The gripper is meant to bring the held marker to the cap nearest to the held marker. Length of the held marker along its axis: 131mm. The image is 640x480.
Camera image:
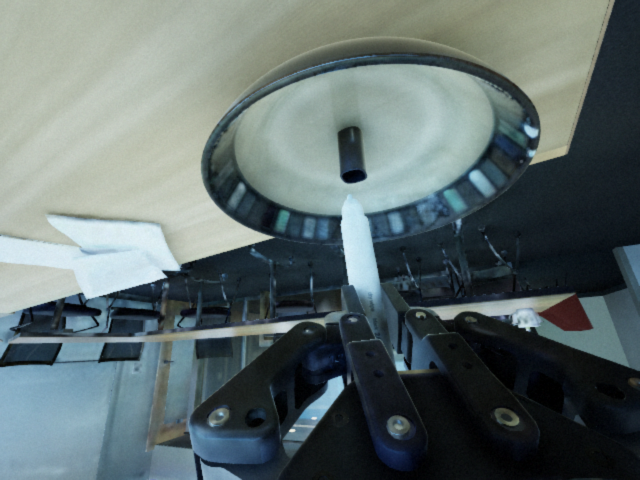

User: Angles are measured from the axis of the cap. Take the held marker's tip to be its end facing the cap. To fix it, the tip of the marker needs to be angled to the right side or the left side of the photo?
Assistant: It needs to be angled to the right side.
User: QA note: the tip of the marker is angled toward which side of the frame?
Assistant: Left
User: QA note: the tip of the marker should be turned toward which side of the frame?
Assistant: Right
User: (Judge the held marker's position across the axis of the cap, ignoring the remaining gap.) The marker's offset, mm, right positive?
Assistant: -4.1 mm
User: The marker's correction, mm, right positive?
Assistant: 4.1 mm
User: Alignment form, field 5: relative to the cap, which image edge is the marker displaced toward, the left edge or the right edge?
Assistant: Left edge
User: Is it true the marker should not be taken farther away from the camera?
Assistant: Yes
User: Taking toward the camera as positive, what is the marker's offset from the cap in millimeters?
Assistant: -10.8 mm
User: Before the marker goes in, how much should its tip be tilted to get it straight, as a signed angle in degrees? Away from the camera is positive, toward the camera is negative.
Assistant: -12°
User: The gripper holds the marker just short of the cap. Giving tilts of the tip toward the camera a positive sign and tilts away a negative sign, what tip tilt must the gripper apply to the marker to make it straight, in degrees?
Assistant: +12°
